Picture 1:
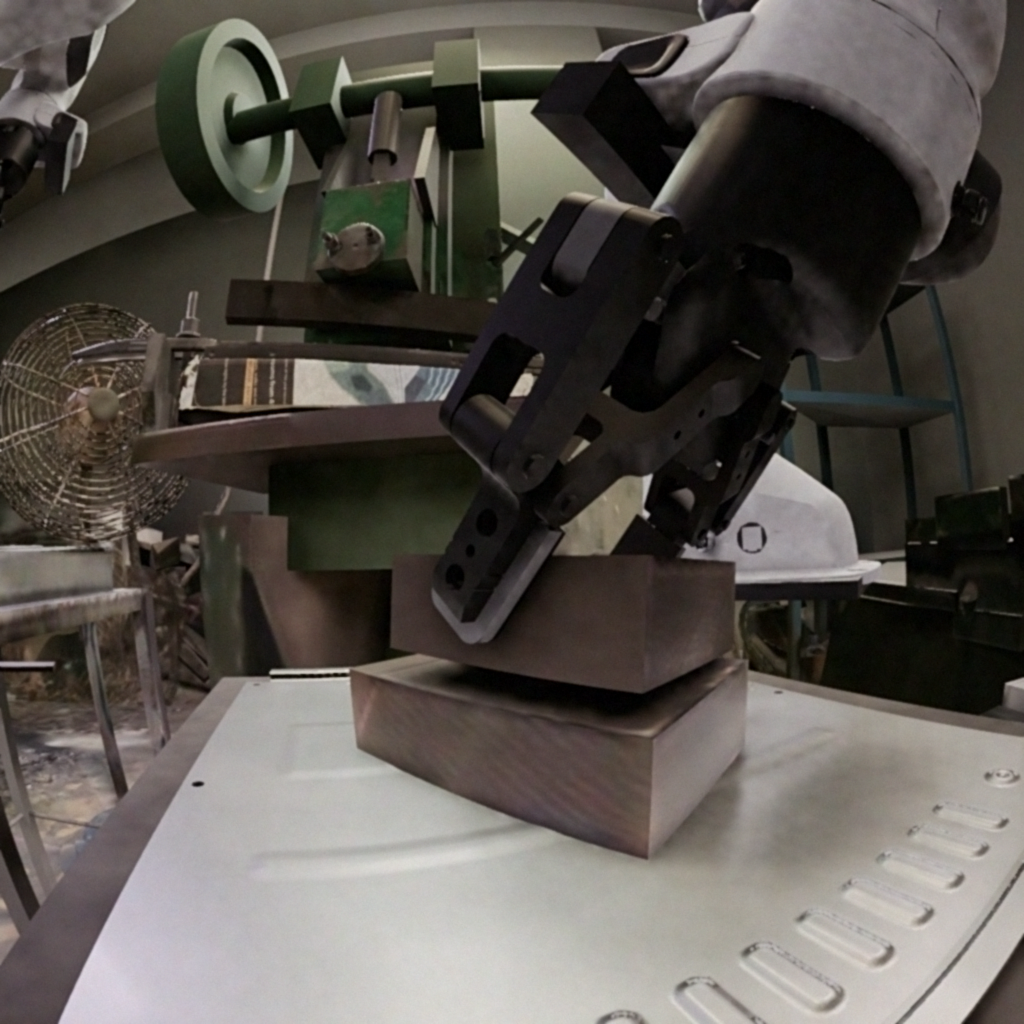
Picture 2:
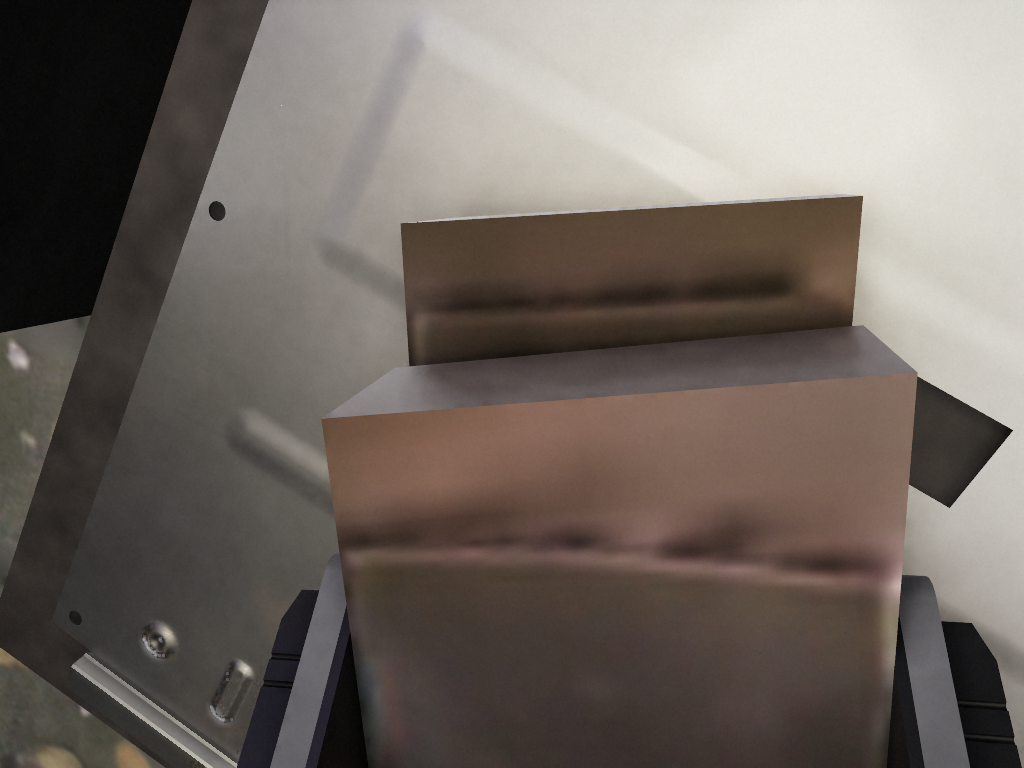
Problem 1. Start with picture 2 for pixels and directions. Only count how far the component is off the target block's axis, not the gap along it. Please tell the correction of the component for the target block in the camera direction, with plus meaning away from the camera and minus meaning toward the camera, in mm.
-5.9 mm

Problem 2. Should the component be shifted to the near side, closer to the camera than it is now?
Yes

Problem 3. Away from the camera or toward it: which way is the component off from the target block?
away

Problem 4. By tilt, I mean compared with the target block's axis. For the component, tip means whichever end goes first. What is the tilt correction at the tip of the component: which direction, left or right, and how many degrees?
Right, 4.8°

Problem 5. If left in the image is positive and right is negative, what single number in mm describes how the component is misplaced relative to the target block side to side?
-4.3 mm

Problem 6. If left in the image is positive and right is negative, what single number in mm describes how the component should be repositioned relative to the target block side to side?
+4.3 mm
